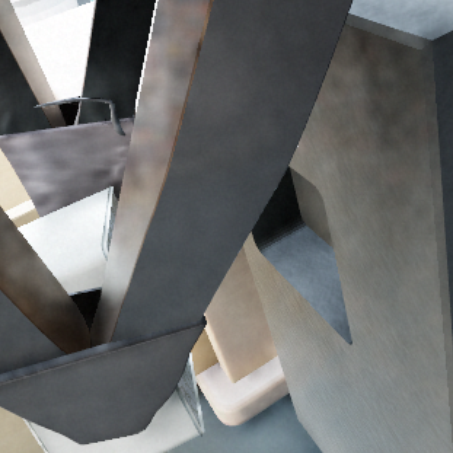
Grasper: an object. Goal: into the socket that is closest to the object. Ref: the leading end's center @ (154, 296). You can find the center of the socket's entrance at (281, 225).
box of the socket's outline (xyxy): [214, 110, 354, 350]
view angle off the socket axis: 73°
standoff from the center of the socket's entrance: 0.0274 m
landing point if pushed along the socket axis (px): (281, 225)

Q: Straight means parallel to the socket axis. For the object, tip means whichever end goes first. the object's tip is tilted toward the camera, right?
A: yes

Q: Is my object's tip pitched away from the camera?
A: No.

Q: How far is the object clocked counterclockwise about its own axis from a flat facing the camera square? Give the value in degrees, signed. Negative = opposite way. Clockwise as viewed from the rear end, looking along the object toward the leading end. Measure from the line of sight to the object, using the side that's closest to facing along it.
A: -24

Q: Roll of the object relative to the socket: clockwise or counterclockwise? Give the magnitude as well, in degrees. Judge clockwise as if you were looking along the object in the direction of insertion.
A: counterclockwise, 17°

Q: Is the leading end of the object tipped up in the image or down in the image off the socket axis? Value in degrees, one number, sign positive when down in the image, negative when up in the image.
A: +4
